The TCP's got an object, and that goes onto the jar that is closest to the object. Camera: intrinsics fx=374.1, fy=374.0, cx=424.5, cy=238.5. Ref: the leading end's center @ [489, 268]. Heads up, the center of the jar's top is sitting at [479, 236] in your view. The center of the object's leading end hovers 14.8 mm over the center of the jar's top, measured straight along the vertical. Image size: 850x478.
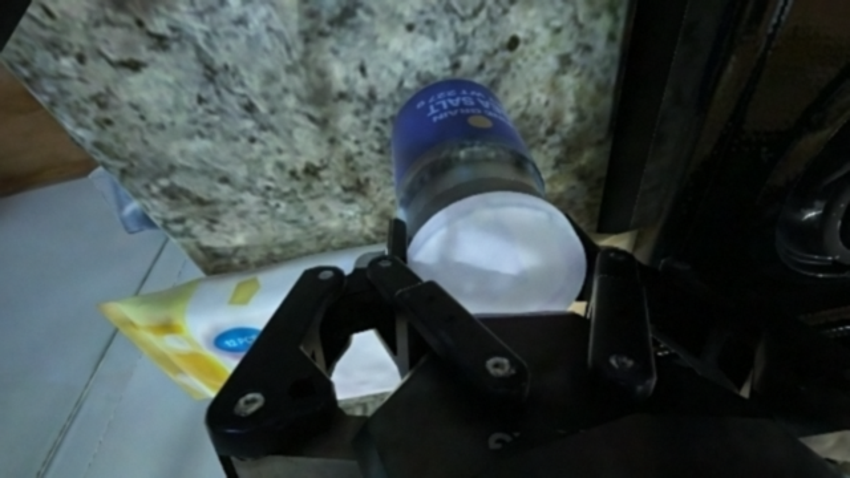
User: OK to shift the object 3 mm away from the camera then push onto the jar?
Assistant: No. That move goes the wrong way. Tilt the object's back end 10° away from the camera, pivoting on its leading end. Move the object 3 mm toward the camera. Then push it straight on.
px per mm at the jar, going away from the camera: 1.7
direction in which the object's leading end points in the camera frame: [-0.05, -0.56, 0.82]
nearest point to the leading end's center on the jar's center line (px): [487, 263]
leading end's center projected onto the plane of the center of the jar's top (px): [480, 241]
